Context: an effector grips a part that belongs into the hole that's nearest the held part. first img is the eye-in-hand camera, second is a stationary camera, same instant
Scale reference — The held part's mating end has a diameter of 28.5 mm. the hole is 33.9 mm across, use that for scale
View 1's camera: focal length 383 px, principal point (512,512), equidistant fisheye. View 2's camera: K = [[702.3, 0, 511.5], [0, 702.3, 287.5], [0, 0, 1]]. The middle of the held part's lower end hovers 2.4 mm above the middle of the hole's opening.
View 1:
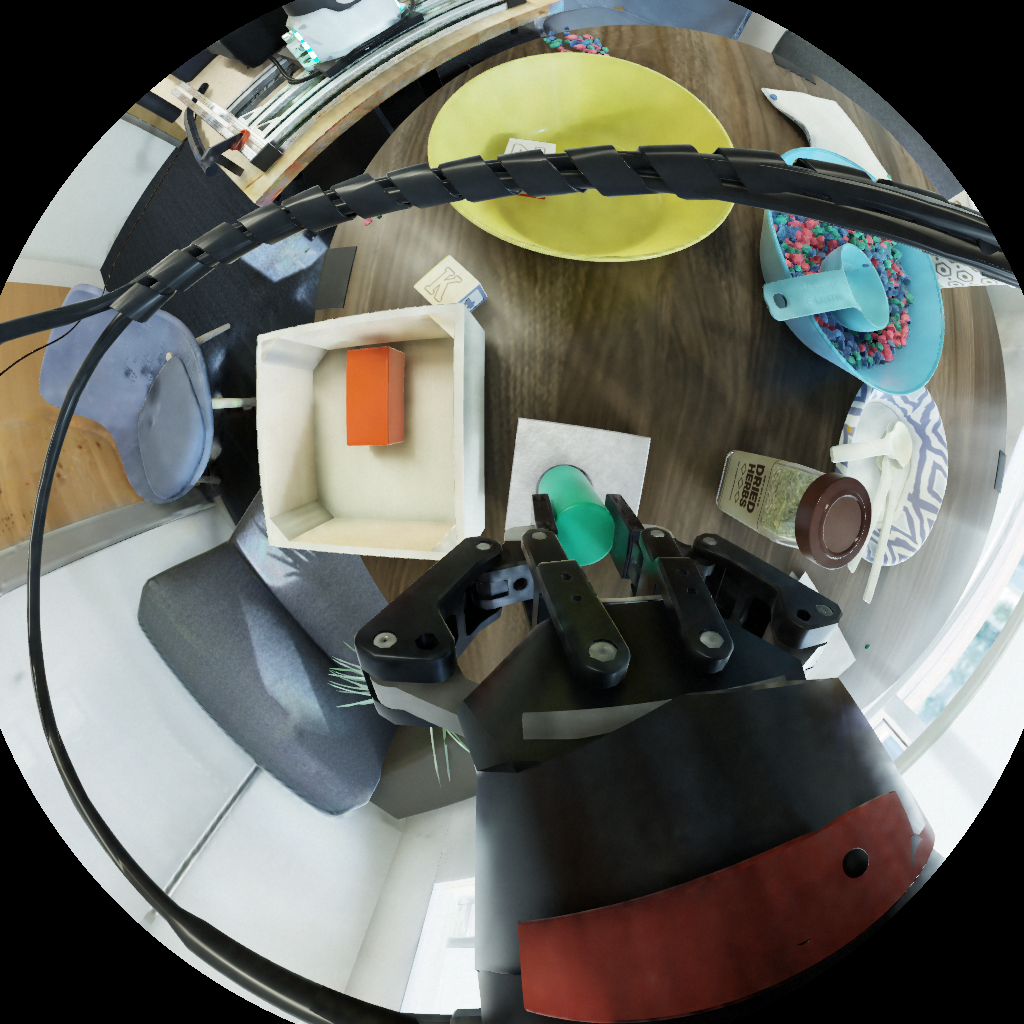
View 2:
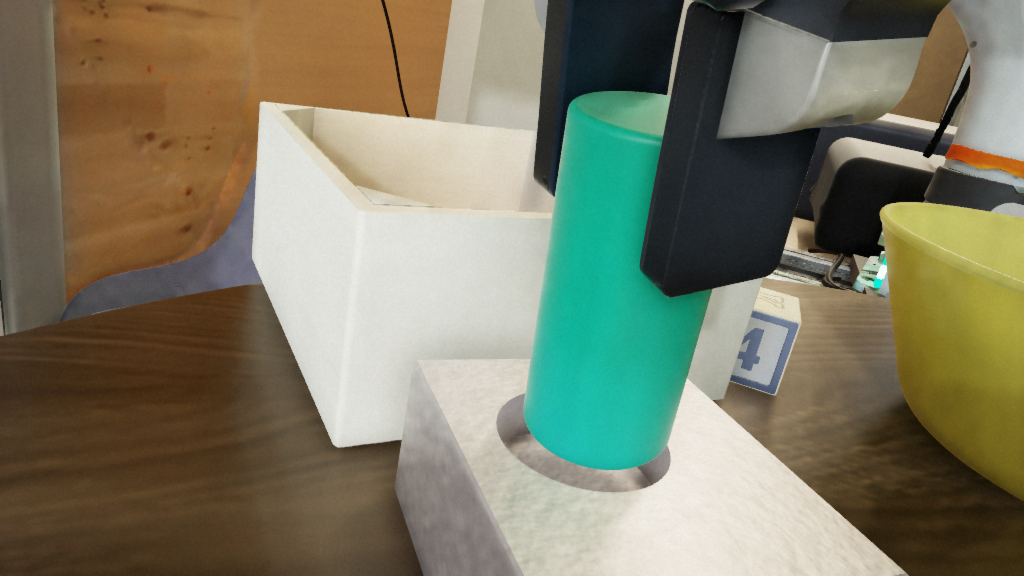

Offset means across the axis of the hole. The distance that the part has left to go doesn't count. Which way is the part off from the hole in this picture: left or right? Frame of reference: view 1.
left

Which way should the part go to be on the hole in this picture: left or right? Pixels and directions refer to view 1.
right

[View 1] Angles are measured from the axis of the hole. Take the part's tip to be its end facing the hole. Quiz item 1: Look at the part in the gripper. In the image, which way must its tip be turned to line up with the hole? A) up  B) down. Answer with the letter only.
B

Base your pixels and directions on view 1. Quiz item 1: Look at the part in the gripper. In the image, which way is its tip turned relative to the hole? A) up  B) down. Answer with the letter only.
A

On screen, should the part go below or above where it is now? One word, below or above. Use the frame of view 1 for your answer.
below

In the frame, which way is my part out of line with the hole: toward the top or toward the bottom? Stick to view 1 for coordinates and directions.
top

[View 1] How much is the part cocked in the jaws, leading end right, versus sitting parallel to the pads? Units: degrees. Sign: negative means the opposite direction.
2

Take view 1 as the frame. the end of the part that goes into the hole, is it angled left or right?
left

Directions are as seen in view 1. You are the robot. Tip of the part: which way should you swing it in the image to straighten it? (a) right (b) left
a
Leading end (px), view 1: (563,490)
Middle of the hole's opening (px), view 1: (565,494)
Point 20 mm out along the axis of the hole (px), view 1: (566,501)
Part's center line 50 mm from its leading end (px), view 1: (577,525)
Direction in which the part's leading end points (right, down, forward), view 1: [0.01, -0.36, 0.93]
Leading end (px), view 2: (595,420)
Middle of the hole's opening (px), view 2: (583,435)
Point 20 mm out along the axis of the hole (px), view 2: (607,342)
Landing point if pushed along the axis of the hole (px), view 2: (592,431)
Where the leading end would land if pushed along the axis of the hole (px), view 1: (563,489)

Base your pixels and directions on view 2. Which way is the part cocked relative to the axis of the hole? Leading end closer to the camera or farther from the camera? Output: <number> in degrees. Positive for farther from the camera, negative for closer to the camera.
9

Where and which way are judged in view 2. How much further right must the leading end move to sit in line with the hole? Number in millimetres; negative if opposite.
-1.6
